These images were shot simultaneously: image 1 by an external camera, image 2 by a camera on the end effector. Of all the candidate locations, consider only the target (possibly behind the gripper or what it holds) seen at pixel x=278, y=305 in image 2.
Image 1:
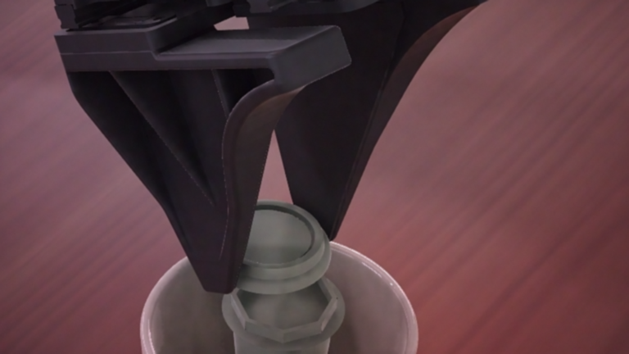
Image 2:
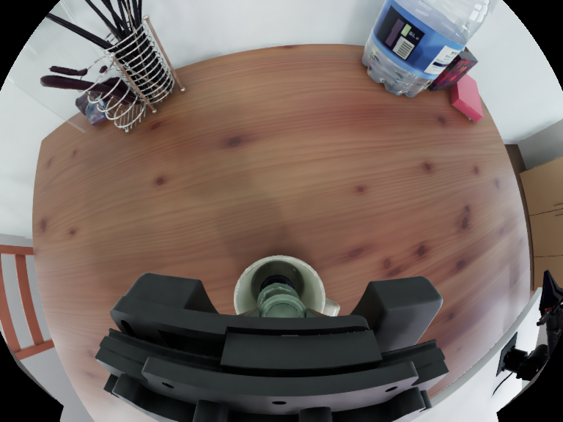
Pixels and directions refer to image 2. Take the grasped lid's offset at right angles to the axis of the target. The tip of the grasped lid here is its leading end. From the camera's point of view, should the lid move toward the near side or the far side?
Toward the near side.
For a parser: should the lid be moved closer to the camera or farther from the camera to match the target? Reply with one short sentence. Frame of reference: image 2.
It should be moved closer to the camera.
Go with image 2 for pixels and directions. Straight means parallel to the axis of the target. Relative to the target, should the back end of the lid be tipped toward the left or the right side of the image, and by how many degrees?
Toward the right side, 3 degrees
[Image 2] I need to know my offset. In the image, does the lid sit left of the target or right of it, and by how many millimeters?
Right of it, 1.8 mm
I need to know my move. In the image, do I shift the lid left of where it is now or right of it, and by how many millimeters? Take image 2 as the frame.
Left of it, 1.8 mm
